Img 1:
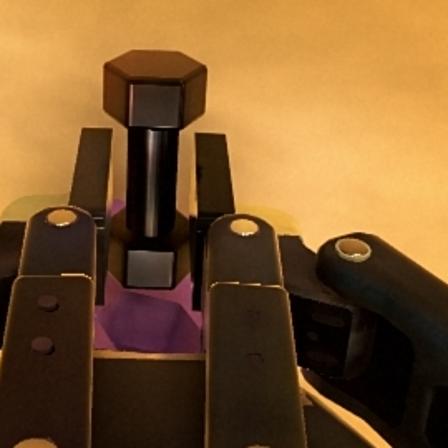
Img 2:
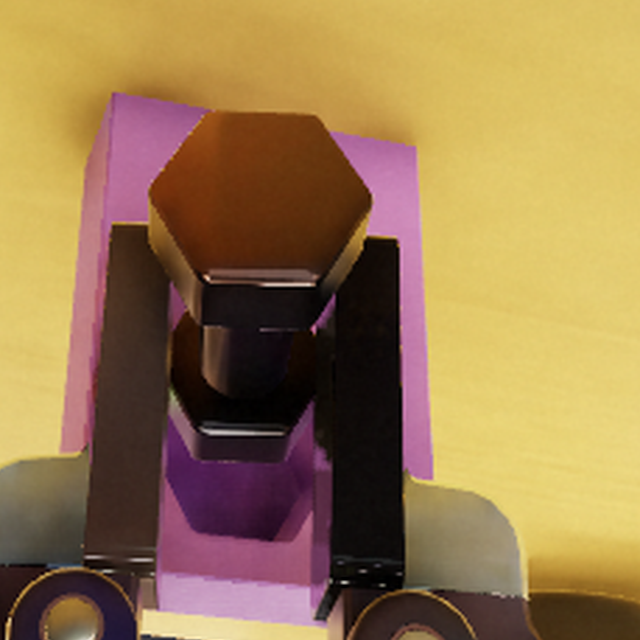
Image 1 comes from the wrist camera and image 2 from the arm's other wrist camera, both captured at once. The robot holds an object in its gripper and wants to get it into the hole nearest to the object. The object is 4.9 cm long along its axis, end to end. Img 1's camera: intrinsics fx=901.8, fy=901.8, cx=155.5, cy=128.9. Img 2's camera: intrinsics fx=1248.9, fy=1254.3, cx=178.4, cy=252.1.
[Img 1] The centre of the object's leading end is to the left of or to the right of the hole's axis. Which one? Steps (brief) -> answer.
Leading end at (148, 270), hole at (152, 328)
Gap along the axis ≈ 13.8 mm
Pushed straight in, it lands at (132, 318)
Its miss has a component of 22.9 px to the left
Scale that way ≈ 4.34 px/mm
Offset = 22.9 / 4.34 = 5.3 mm
So: Left
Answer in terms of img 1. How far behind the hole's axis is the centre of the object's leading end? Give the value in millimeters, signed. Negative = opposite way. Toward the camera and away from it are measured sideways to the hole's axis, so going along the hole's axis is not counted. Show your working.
Img 1: leading end at (148, 270), hole at (152, 328)
Img 2: leading end at (239, 396), hole at (244, 449)
Let g be the gap along the axis, d the offset away from img 1's camera, and s the offset to the right in img 1
s ≈ -5.3 mm
In img 1 it looks 11.8 mm out along the axis: 0.81 g + 0.59 d + 0.01 s = 11.8
In img 2 it looks -5.2 mm across the axis (right is positive): -0.49 d + 0.87 s = -5.2
Solving: g = 13.8 mm, d = 1.2 mm
So: 1.2
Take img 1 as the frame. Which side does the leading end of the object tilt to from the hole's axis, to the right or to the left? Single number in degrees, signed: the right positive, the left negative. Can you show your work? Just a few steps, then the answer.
Leading end at (148, 270)
30 mm back along its center line: (152, 148)
If it were straight, that would be at (188, 156)
The difference has a component of 35.8 px to the left
At about 4.73 px/mm, that's 35.8 / 4.73 = 7.6 mm
Its tail end leans asin(7.6 / 30) = 15° that way, so its leading end points to the right
So: 15
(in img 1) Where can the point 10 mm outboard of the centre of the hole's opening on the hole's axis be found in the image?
(165, 294)
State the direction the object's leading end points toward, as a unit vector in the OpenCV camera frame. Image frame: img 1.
[-0.03, 0.92, 0.40]
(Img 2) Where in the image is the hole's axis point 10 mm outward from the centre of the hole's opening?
(267, 426)
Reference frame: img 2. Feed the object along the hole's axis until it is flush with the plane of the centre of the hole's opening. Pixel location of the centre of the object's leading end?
(210, 429)
